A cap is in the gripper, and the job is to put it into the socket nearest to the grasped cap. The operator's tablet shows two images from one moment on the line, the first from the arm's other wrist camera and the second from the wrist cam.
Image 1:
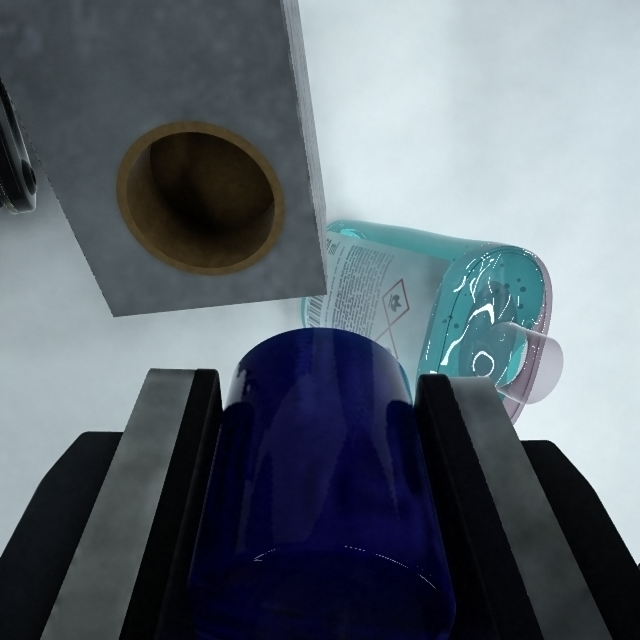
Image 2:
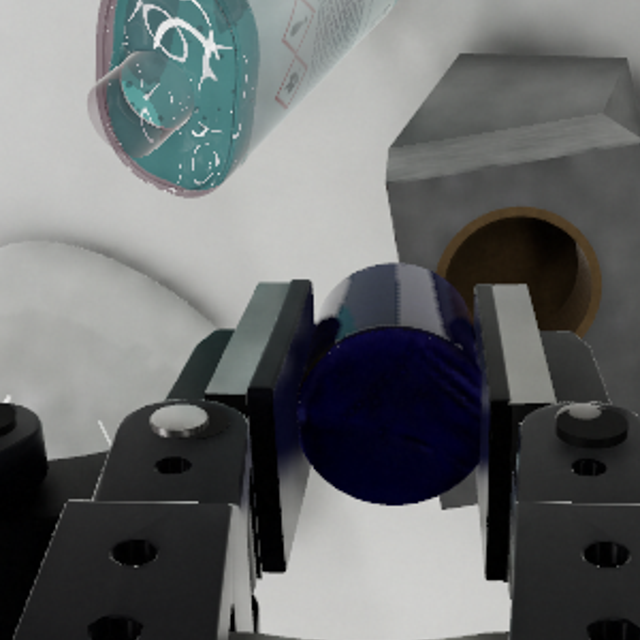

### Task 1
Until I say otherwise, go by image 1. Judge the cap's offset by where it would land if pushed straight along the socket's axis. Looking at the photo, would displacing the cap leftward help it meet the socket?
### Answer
Yes
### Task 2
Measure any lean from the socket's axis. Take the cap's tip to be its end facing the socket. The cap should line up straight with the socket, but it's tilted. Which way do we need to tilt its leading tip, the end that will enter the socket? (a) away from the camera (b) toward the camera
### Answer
b
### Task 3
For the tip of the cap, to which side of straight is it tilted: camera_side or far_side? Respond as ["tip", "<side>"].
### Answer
["tip", "far_side"]
